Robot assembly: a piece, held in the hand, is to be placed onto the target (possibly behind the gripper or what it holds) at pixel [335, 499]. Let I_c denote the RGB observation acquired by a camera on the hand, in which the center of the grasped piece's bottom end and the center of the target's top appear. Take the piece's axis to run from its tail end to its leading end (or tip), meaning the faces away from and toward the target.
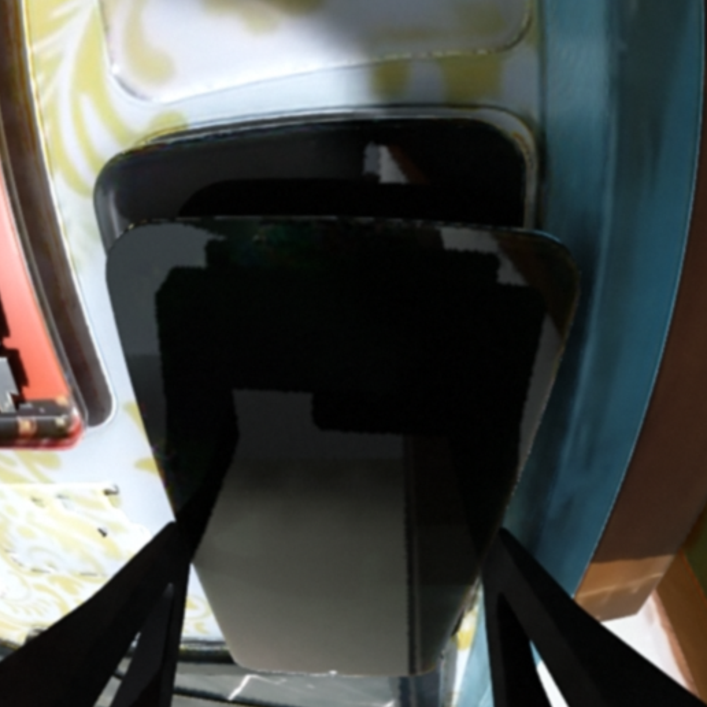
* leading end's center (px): [336, 557]
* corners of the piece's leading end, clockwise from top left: [99, 221], [589, 236], [432, 671], [238, 664]
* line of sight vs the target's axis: 47°
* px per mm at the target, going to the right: 4.2
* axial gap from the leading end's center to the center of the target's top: 8.6 mm
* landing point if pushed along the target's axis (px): [336, 530]
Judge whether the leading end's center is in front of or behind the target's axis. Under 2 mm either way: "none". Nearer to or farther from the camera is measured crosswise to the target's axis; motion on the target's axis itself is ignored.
behind
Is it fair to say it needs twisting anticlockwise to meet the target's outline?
Yes
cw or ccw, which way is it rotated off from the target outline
cw
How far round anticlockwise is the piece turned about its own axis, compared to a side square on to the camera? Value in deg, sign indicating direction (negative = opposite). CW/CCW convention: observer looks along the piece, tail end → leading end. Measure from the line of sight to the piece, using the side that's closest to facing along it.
1
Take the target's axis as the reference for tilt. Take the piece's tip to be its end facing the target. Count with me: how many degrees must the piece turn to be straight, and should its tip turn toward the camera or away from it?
3 degrees, away from the camera.
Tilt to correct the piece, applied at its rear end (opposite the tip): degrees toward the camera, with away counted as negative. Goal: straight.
3°
